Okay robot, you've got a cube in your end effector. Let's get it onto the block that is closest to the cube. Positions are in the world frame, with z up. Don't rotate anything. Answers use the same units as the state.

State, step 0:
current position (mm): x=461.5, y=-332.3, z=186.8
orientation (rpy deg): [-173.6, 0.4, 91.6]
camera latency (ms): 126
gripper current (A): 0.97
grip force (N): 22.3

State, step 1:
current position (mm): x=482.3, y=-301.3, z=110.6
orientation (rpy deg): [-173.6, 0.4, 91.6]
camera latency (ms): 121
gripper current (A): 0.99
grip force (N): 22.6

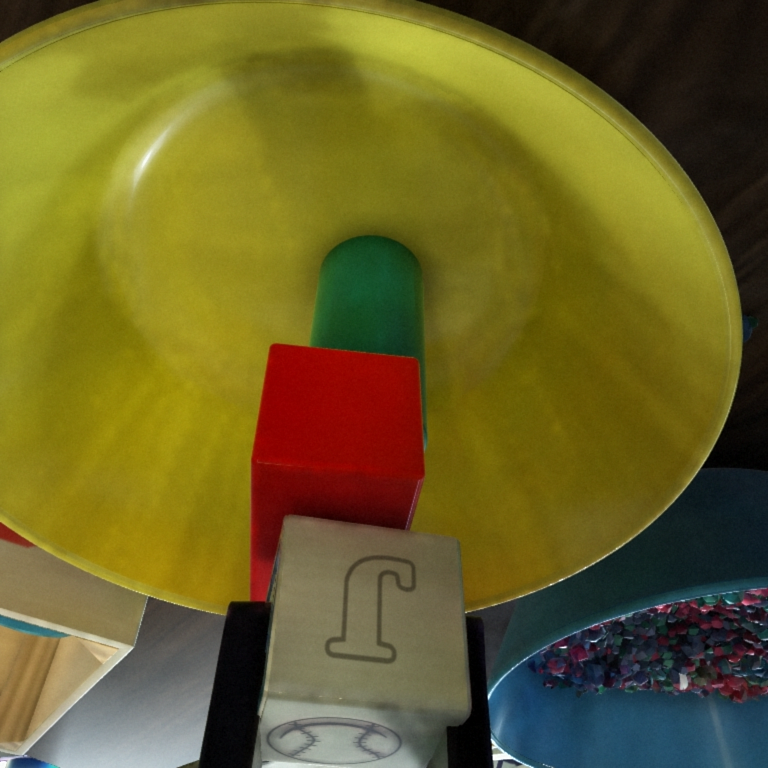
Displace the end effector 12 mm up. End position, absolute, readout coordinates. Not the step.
x=482.3, y=-301.3, z=122.6

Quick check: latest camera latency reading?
121 ms

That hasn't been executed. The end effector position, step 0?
x=461.5, y=-332.3, z=186.8

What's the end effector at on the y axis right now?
-301.3 mm

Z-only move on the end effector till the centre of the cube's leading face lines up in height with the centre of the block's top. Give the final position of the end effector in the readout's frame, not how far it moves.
x=482.3, y=-301.3, z=107.3
